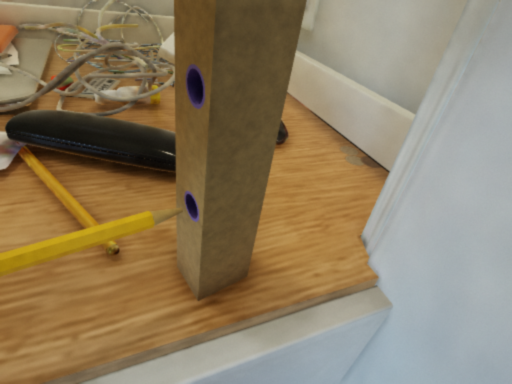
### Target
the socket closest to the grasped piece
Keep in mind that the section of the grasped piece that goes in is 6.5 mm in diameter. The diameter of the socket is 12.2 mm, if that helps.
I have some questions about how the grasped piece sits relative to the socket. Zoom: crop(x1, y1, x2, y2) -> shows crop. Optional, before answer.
crop(120, 150, 220, 250)
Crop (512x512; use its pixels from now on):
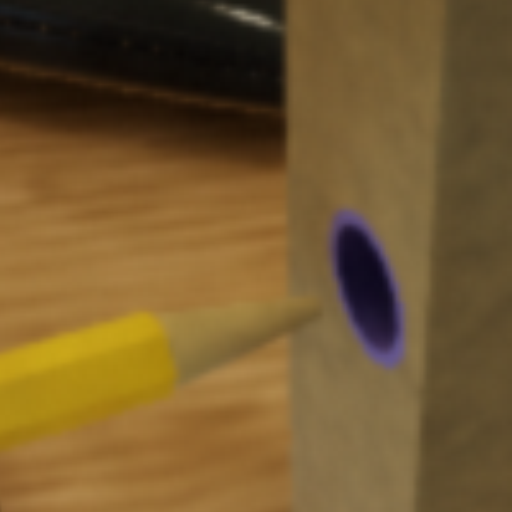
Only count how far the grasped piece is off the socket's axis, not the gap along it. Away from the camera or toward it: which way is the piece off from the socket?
away
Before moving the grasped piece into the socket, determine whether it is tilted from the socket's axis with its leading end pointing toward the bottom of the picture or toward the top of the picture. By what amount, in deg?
down, 1 deg
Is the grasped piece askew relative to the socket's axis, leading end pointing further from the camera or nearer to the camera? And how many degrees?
further, 1 deg
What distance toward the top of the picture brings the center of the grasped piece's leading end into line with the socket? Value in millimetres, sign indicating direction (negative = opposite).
0.2
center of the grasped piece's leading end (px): (318, 305)
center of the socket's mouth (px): (366, 288)
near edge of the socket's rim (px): (390, 281)
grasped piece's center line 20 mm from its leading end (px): (97, 372)
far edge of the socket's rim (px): (344, 295)
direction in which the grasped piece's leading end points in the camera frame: [0.79, -0.25, 0.56]
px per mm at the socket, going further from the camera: 3.9
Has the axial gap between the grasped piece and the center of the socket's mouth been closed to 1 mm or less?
no
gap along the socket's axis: 3.9 mm
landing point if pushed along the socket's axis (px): (357, 293)
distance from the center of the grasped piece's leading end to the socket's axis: 2.5 mm
